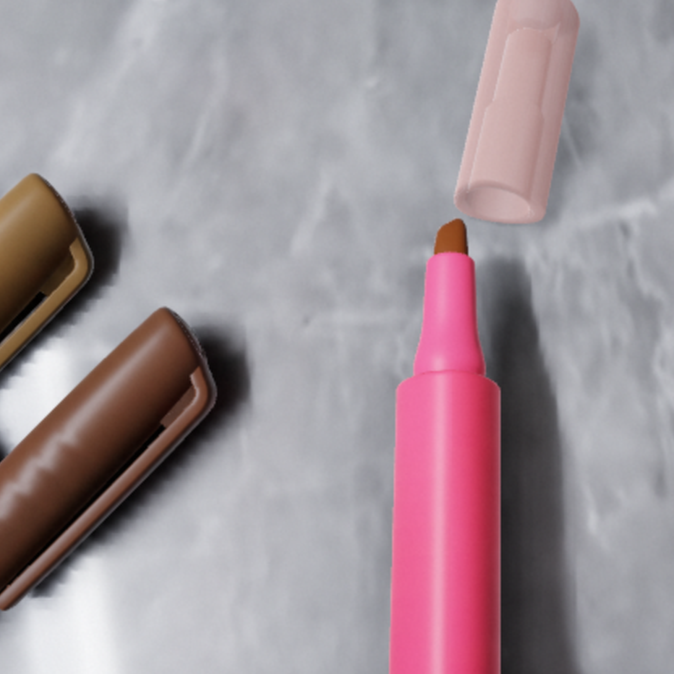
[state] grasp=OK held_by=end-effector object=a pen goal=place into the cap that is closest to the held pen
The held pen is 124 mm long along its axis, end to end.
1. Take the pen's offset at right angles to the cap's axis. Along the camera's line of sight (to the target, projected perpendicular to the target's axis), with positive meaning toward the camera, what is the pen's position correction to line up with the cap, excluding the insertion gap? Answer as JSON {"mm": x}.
{"mm": -9.1}

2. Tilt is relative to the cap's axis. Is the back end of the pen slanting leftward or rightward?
It slants rightward.

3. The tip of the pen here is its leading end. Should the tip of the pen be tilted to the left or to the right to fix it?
The tip should be tilted to the right.

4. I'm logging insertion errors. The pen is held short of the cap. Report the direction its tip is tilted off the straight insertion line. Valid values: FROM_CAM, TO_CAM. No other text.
FROM_CAM

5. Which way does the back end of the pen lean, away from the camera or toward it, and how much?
Toward the camera, 5 degrees.

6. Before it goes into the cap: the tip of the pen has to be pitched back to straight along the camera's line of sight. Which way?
Toward the lens

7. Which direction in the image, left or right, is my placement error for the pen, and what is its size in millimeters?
Left, 6.3 mm

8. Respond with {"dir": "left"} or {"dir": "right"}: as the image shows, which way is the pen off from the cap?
{"dir": "left"}

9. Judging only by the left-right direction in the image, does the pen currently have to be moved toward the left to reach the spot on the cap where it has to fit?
No
